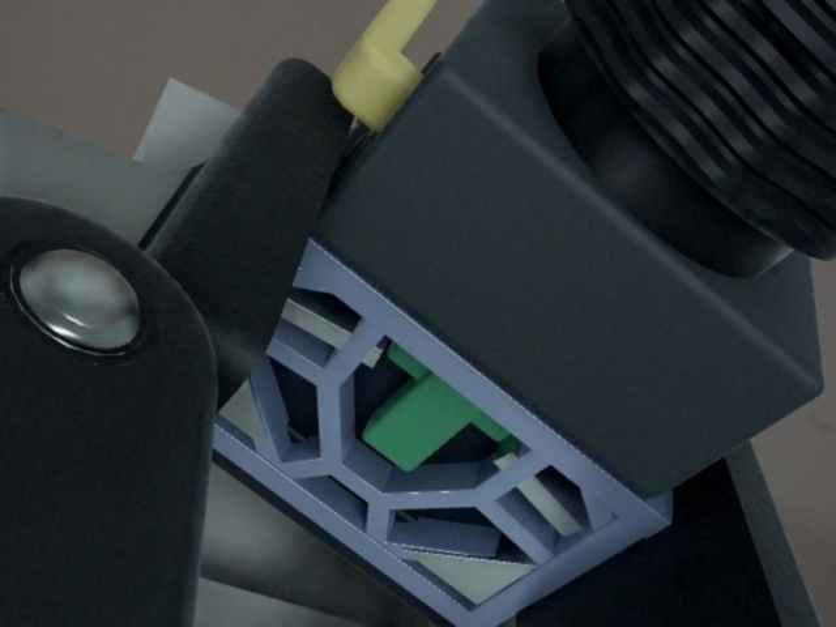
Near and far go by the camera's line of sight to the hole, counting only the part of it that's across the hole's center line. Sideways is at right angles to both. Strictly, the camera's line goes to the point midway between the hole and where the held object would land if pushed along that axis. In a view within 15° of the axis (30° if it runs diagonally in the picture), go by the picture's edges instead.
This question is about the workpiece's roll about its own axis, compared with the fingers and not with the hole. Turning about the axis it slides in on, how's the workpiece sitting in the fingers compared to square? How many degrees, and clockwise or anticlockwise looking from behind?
7 degrees clockwise

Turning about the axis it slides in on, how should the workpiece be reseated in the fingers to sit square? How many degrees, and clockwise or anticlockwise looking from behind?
7 degrees anticlockwise

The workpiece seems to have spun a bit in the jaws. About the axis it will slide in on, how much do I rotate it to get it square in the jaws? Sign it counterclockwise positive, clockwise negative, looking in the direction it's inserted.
7°

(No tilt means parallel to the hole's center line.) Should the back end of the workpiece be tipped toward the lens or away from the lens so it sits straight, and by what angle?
Toward the lens, 9°

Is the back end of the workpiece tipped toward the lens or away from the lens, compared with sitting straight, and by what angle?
Away from the lens, 9°

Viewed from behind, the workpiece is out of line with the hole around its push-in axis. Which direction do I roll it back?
Counterclockwise

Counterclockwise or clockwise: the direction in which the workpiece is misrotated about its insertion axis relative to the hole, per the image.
clockwise
